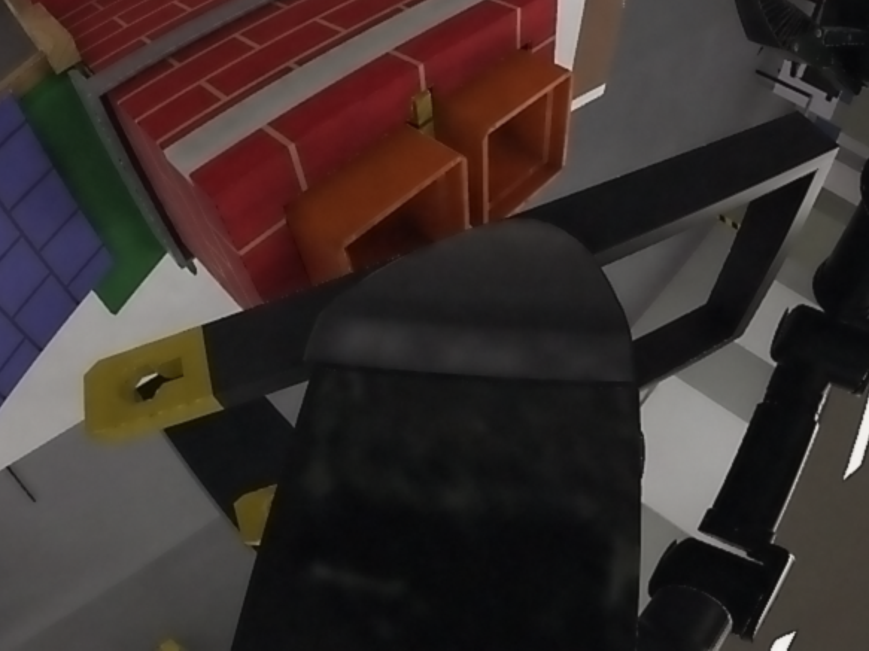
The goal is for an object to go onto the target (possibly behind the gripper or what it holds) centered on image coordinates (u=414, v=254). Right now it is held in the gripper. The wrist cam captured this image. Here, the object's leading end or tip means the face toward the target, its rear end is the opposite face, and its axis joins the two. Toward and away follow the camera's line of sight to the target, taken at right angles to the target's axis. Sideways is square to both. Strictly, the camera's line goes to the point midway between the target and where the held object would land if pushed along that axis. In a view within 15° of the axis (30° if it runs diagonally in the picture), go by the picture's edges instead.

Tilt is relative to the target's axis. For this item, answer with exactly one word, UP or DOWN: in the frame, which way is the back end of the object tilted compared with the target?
DOWN
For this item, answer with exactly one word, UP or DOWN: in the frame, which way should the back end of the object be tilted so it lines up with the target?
UP
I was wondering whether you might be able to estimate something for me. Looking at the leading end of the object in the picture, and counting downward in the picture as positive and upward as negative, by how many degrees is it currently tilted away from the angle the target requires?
-21°
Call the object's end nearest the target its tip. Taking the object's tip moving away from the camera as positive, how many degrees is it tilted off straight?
12°
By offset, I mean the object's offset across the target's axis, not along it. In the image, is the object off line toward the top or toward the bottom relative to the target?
Toward the bottom
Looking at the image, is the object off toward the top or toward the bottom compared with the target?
It's off toward the bottom of the image.
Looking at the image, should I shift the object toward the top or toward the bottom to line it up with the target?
Shift it toward the top of the image.
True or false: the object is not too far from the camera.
True
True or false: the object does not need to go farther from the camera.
False
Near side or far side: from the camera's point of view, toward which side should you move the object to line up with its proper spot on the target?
Far side
